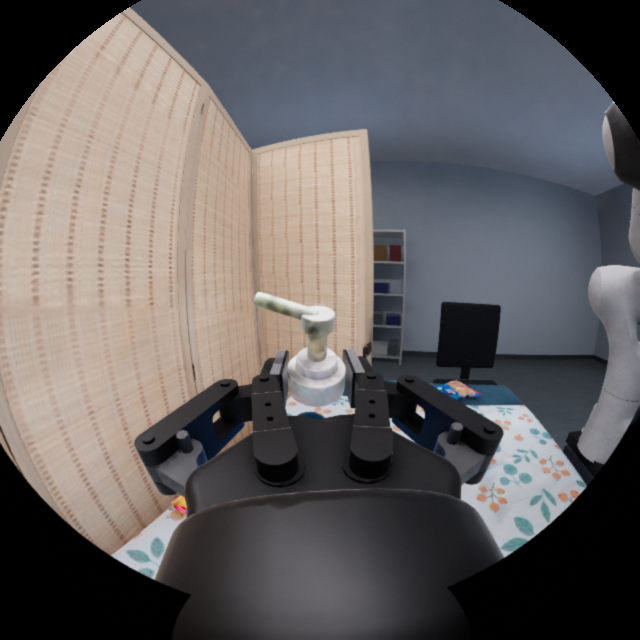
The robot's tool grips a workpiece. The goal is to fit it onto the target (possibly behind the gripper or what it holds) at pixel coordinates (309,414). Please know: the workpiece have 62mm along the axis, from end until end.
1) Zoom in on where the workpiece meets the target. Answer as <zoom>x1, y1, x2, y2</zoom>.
<zoom>230, 320, 360, 450</zoom>
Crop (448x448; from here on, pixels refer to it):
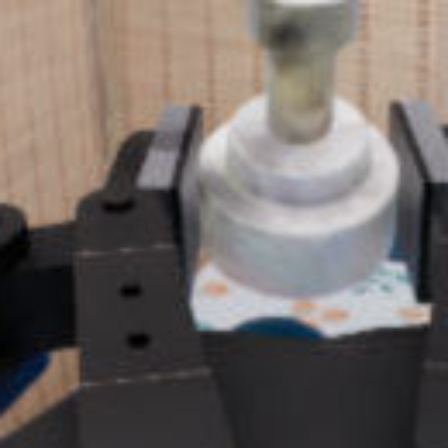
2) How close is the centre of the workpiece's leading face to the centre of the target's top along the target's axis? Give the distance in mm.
19.4 mm
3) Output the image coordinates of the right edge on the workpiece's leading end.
(393, 229)
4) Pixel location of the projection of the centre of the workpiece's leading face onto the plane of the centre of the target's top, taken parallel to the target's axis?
(296, 320)
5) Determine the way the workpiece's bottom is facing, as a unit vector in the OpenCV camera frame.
[-0.03, 0.88, 0.48]
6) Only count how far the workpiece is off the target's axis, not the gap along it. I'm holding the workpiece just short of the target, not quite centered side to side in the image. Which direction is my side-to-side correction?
Leftward.
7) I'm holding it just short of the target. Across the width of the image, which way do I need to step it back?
To the left.
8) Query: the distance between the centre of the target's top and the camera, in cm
17.0 cm
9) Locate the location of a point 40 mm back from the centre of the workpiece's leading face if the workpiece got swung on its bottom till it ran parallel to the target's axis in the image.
(296, 17)
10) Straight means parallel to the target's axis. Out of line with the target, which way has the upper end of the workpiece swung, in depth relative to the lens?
Toward the lens
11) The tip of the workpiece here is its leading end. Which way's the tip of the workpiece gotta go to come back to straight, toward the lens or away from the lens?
Toward
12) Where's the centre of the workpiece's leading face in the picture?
(296, 230)
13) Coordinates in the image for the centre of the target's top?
(274, 326)
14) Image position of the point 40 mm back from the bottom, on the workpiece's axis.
(301, 47)
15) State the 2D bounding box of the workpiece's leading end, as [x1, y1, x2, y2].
[199, 168, 393, 302]
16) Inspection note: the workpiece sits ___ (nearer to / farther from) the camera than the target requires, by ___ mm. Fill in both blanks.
Farther from, 2.5 mm
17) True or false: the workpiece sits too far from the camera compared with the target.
True
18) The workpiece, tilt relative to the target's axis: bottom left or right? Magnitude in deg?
Left, 0.9 degrees
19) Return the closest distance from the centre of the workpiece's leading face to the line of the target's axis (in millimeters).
5.0 mm
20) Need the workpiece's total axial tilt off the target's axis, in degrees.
20.2 degrees
